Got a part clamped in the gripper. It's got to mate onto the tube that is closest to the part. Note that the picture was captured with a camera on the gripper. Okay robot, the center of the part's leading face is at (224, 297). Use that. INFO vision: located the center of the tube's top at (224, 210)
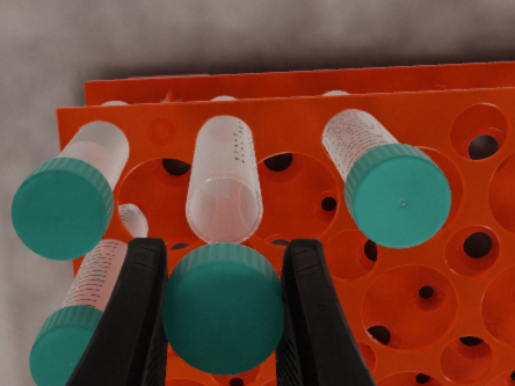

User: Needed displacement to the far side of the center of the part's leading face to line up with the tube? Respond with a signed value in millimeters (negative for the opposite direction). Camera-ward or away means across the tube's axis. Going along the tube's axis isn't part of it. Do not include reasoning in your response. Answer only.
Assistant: -7.2
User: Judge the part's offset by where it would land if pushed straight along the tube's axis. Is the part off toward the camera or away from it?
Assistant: away
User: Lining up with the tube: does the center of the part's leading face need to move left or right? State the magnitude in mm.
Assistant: Left, 0.1 mm
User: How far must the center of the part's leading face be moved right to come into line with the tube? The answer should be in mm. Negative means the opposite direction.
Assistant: -0.1
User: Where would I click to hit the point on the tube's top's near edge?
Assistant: (224, 172)
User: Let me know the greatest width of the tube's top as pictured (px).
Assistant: 78 px
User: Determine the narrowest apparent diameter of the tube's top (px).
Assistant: 73 px
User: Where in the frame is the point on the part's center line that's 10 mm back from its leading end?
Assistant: (223, 319)
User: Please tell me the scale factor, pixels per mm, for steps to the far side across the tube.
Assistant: 4.4
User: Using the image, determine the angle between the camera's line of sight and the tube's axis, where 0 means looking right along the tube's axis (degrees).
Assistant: 18°
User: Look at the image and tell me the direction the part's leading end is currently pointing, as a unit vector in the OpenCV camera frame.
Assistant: [0.04, -0.24, 0.97]
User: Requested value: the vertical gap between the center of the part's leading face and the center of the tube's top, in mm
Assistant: 29.2 mm
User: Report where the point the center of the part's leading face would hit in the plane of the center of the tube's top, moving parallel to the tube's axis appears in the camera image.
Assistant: (224, 241)
